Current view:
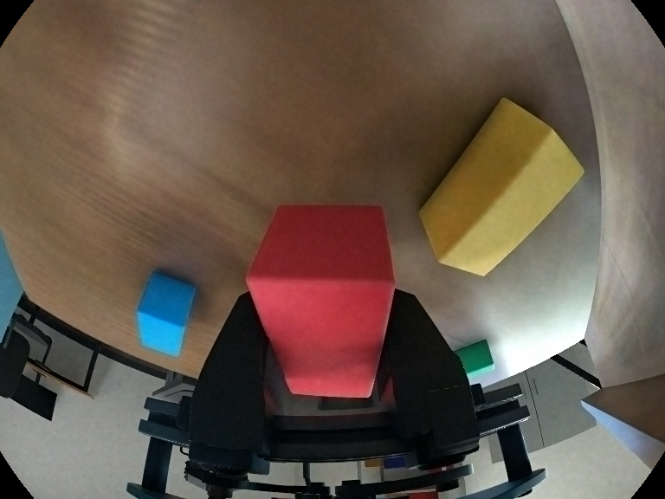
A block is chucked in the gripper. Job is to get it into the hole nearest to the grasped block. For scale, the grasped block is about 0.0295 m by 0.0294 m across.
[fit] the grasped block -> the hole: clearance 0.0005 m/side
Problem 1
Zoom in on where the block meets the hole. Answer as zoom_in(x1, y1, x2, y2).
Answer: zoom_in(190, 170, 480, 460)
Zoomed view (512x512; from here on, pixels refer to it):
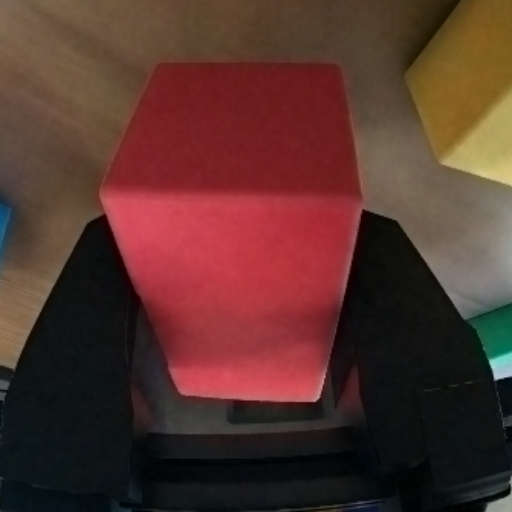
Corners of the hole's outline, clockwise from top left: (225, 321), (329, 316), (341, 417), (226, 424)
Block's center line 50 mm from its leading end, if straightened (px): (245, 220)
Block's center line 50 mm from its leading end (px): (242, 179)
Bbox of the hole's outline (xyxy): [225, 316, 341, 424]
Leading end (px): (252, 341)
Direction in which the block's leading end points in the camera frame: [0.03, 0.78, 0.63]
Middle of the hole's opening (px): (281, 369)
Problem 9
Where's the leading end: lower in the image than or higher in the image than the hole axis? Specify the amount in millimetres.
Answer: Lower, 0.7 mm
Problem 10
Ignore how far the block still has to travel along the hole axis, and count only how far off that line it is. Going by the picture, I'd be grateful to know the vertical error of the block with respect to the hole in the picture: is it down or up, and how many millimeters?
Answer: Down, 0.7 mm
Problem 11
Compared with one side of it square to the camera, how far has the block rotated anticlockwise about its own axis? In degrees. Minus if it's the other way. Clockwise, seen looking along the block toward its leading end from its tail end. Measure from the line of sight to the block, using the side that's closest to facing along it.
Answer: -7
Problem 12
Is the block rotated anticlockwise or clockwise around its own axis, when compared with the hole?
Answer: Clockwise
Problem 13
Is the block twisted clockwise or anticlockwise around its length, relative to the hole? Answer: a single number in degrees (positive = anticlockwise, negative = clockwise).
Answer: -6
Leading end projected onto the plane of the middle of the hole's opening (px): (254, 372)
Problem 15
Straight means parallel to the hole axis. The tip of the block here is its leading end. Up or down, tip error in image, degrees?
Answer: Down 8°
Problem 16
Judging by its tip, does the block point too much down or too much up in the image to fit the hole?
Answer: down
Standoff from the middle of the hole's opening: 28.0 mm
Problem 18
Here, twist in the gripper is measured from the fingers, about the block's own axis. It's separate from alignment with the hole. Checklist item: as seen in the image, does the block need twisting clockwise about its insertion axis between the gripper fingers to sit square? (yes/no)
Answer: No
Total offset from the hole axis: 7.4 mm
